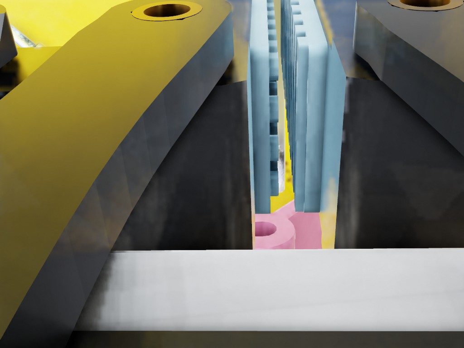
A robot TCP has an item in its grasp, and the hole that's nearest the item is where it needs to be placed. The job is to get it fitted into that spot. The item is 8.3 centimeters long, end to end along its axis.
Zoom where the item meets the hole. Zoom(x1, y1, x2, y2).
zoom(120, 50, 350, 280)
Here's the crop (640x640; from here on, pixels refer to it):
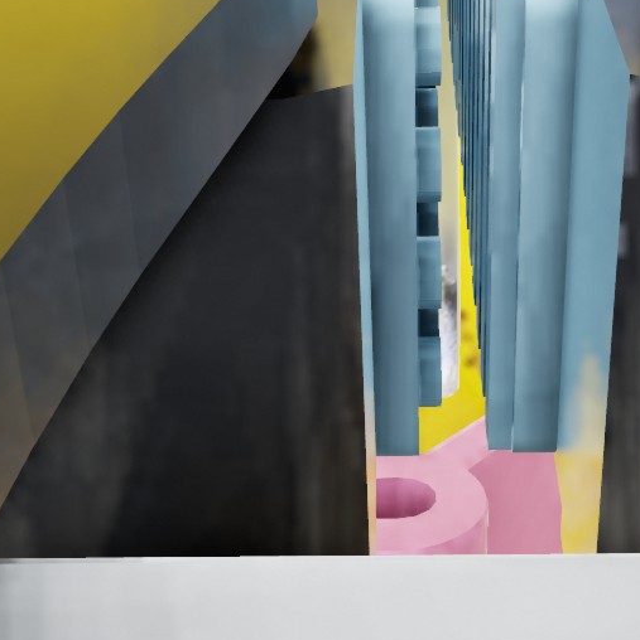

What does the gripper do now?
Swing the item's back end 7.4 degrees away from the viewer, pivoting on its leading end. Shift the item 4.8 mm to the left and 3.3 mm away from the viewer. Then guide it straight in.

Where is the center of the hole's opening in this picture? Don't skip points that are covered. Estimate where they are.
[388, 497]

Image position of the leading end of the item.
[440, 389]

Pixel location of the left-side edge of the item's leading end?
[421, 389]

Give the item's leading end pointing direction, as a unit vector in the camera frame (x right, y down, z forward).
[0.04, 0.84, 0.54]

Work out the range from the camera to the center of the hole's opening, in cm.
14.6 cm

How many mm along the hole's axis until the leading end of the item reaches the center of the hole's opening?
13.5 mm

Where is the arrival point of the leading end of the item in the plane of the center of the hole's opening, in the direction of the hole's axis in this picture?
[438, 516]

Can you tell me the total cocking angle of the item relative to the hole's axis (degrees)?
7.4
